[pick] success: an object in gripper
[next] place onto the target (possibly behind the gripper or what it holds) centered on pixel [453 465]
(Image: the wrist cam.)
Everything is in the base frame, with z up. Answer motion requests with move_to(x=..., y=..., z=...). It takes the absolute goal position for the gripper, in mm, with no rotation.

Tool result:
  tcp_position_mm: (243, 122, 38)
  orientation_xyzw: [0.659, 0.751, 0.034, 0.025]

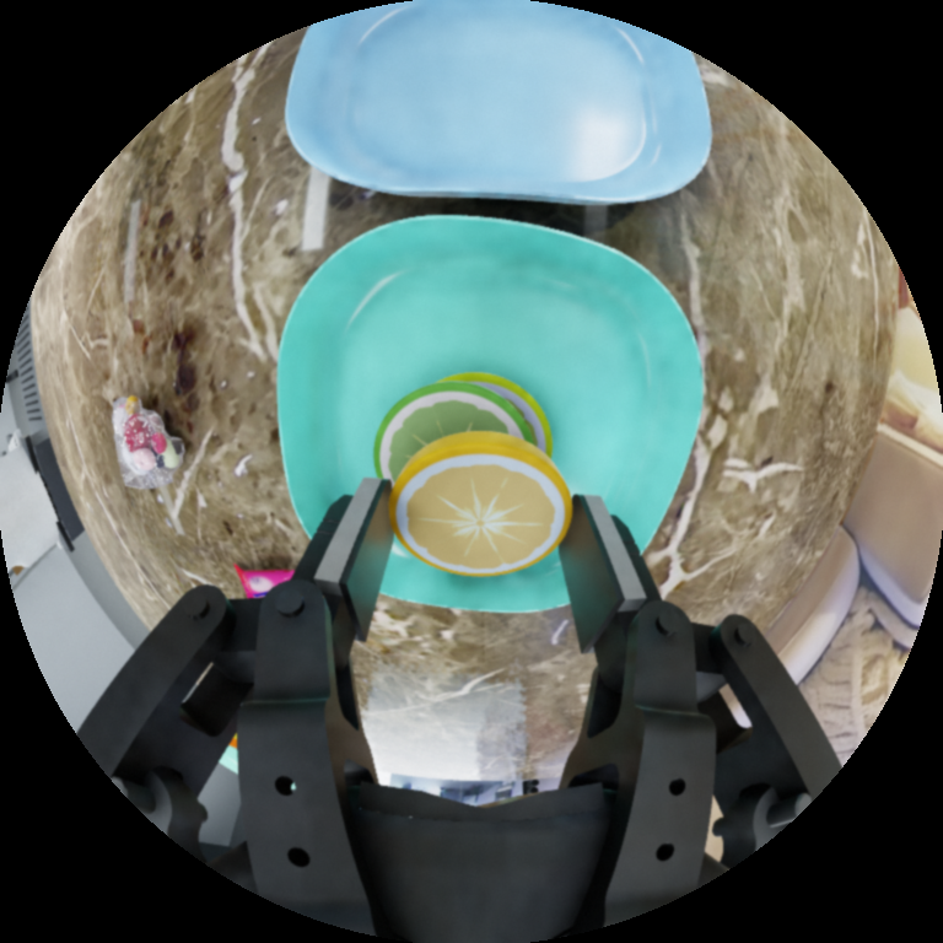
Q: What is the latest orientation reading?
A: [0.659, 0.751, 0.034, 0.025]
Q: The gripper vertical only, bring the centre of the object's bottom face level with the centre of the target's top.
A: move_to(x=243, y=122, z=29)
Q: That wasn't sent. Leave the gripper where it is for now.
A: move_to(x=243, y=122, z=38)
